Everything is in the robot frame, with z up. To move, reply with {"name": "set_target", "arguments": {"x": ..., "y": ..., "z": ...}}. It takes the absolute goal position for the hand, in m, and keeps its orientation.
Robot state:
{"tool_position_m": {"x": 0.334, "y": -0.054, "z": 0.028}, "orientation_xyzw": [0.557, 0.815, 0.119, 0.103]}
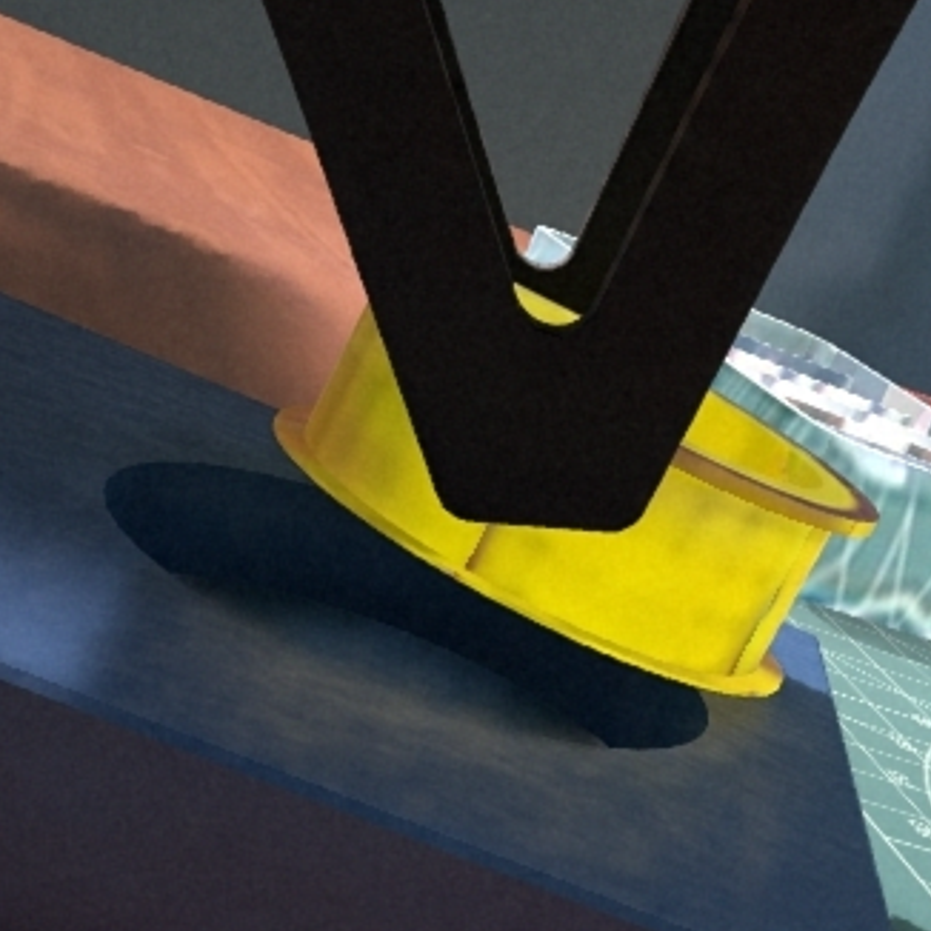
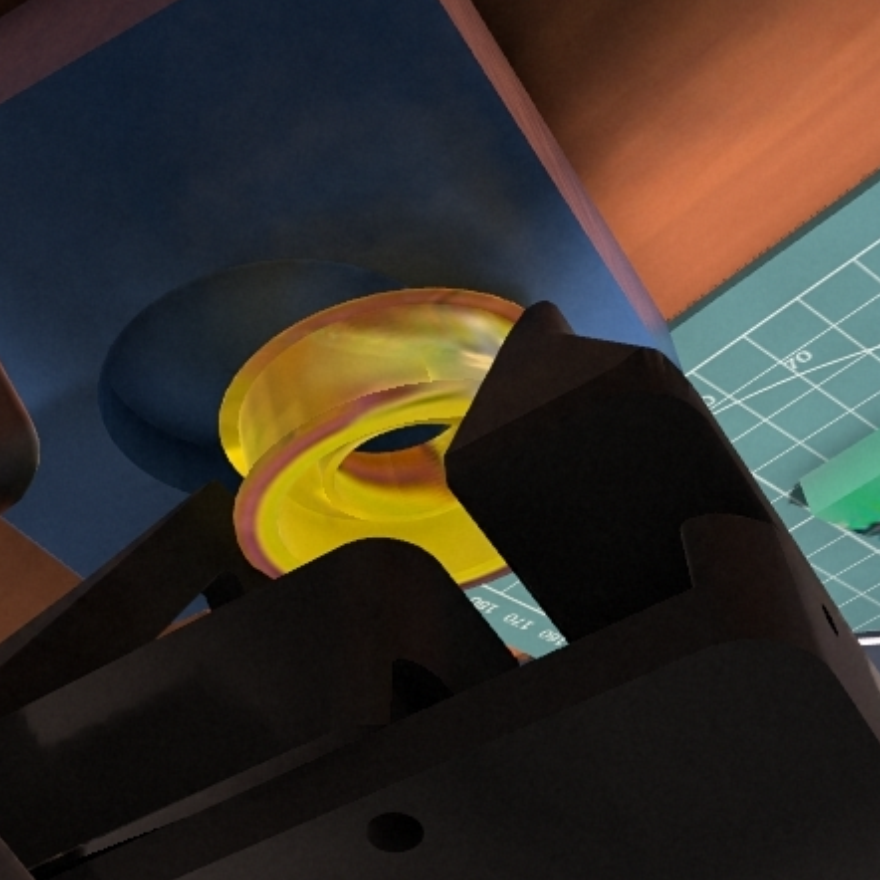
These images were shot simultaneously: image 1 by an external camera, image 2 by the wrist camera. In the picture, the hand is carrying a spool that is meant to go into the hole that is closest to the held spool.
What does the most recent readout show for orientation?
[0.557, 0.815, 0.119, 0.103]
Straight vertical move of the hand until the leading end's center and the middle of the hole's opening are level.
{"name": "set_target", "arguments": {"x": 0.334, "y": -0.054, "z": 0.024}}
